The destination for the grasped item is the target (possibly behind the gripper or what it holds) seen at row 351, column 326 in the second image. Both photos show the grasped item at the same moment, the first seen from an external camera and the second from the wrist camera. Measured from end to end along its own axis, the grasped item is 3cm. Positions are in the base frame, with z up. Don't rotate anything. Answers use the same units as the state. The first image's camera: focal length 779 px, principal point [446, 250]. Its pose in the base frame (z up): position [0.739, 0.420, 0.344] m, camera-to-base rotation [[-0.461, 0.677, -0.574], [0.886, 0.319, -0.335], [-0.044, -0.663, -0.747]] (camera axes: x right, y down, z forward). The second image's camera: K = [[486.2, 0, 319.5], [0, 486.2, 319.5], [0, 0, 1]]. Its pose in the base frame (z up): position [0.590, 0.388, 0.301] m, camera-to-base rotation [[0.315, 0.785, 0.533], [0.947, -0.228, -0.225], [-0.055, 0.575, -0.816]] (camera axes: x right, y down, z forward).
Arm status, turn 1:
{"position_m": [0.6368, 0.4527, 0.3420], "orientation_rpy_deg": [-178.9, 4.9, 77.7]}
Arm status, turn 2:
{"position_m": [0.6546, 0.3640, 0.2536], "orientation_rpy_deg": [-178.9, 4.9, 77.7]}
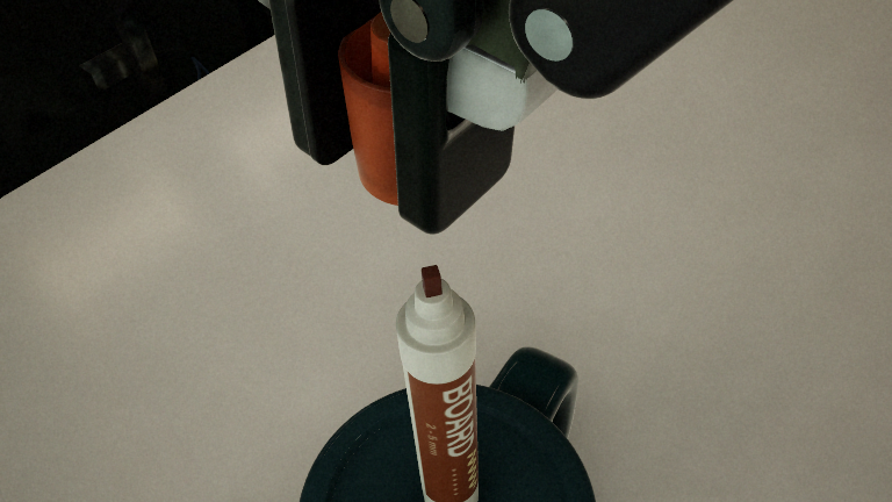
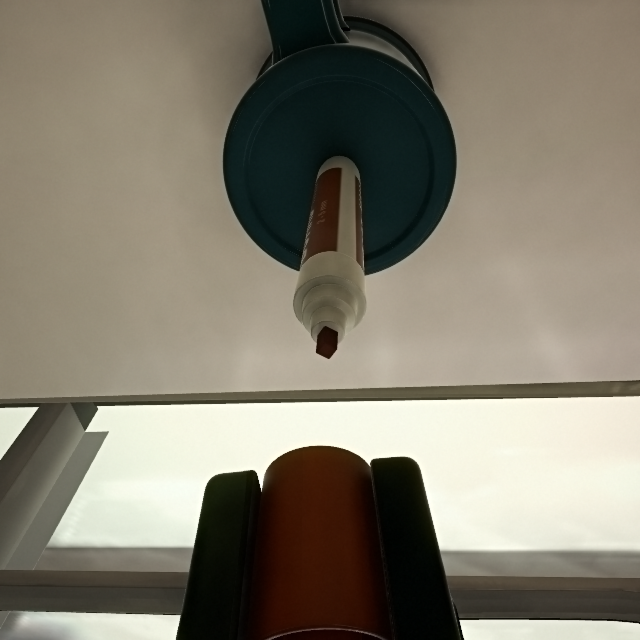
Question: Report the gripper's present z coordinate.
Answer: 0.2536 m
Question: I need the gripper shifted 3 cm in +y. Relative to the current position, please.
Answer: [0.0000, 0.0300, 0.0000]
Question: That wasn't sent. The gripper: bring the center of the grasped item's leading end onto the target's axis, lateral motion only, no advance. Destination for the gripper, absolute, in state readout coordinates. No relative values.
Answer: [0.6520, 0.3648, 0.2536]
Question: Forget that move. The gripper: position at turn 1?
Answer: [0.6368, 0.4527, 0.3420]
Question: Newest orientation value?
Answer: [-178.9, 4.9, 77.7]
